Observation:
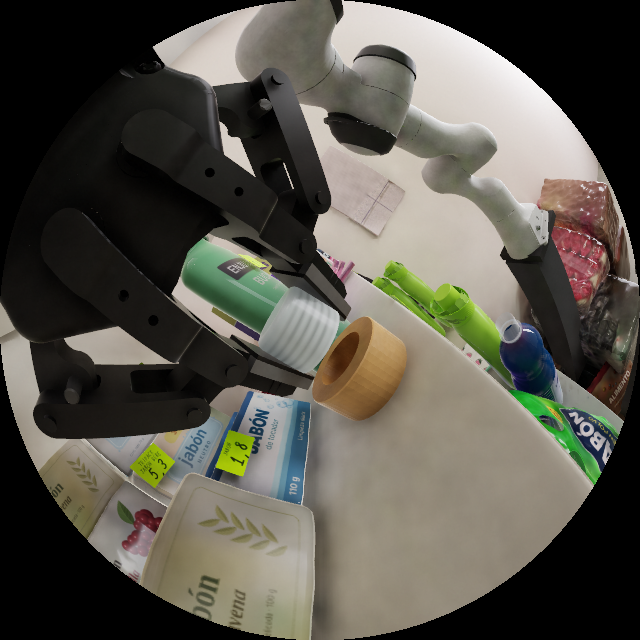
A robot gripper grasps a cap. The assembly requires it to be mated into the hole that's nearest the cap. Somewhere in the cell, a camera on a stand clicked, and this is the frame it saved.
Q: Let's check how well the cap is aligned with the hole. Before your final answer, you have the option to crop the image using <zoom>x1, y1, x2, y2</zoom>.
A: <zoom>260, 310, 430, 480</zoom>
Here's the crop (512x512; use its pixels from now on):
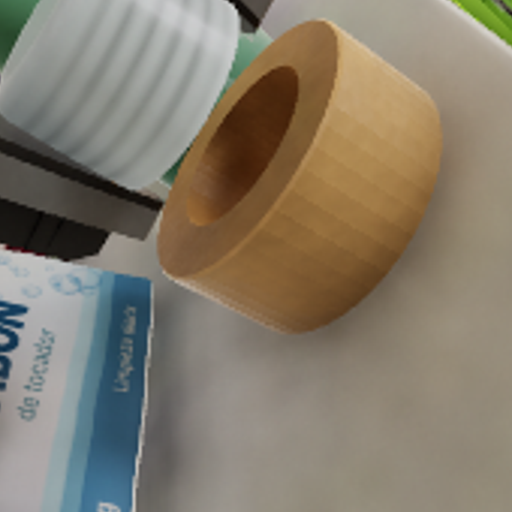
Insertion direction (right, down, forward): [0.82, 0.55, 0.17]
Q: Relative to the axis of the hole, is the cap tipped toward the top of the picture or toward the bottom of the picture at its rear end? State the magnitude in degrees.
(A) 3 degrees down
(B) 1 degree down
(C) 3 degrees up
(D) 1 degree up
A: A
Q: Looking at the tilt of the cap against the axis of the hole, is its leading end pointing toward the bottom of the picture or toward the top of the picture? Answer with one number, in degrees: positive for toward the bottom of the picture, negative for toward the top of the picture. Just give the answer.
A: -3
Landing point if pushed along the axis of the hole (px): (269, 154)
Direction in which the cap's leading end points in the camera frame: [0.82, 0.50, 0.28]
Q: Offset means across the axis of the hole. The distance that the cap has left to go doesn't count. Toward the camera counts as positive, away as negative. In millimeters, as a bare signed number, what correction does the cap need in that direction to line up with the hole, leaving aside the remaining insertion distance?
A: -13.7
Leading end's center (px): (176, 94)
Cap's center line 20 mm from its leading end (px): (54, 24)
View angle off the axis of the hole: 70 degrees
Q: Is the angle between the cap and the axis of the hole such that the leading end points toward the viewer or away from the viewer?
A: Away
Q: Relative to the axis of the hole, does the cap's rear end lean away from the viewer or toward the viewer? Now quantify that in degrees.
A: Toward, 6 degrees
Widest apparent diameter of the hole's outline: 185 px
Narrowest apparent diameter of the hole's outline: 63 px
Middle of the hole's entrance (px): (240, 143)
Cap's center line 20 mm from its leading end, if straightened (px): (57, 17)
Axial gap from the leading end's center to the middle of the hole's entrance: 17.0 mm
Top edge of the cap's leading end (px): (229, 3)
